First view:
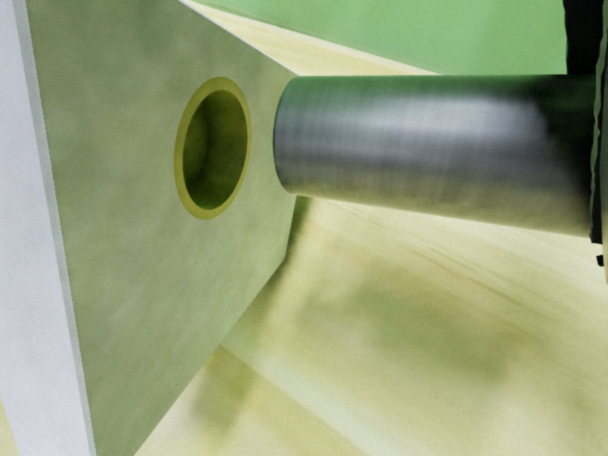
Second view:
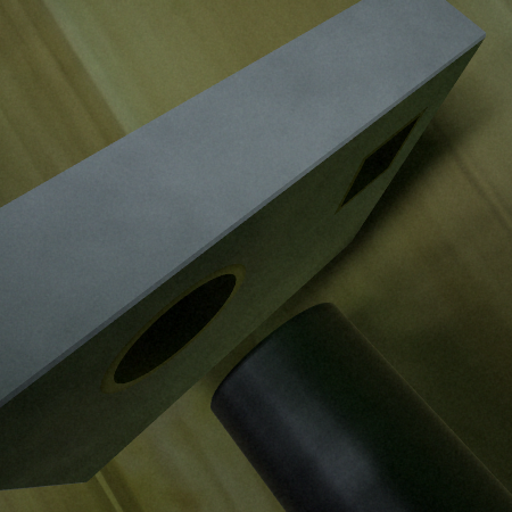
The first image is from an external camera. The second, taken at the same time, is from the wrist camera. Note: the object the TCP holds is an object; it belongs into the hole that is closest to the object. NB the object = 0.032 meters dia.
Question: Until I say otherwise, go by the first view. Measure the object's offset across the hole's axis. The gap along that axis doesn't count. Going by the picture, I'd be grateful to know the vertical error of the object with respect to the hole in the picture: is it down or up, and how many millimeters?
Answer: Up, 8.9 mm

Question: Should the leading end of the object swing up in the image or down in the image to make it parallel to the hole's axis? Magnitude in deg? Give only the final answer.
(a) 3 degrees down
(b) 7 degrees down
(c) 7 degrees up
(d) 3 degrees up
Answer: c

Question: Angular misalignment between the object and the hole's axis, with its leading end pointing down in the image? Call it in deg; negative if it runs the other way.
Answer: 7

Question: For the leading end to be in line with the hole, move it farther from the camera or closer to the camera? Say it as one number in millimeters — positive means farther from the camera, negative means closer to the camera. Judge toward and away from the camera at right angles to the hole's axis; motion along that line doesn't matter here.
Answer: -7.6

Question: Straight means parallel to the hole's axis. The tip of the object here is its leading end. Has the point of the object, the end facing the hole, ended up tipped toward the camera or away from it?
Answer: Away from it
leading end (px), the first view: (297, 138)
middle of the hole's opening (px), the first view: (220, 153)
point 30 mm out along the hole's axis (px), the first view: (322, 179)
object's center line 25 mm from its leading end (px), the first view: (386, 145)
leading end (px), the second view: (274, 355)
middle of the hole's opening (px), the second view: (179, 328)
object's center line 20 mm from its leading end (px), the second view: (341, 435)
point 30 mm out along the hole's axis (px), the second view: (276, 432)
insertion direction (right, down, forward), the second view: [-0.71, -0.69, 0.15]
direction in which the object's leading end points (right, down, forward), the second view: [-0.64, -0.70, 0.32]
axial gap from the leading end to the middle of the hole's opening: 18.9 mm
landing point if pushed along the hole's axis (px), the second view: (211, 290)
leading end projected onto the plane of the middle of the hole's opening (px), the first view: (238, 125)

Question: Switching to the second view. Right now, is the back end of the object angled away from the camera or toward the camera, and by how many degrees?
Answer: Toward the camera, 9 degrees

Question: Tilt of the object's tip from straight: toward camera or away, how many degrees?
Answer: Away, 9°
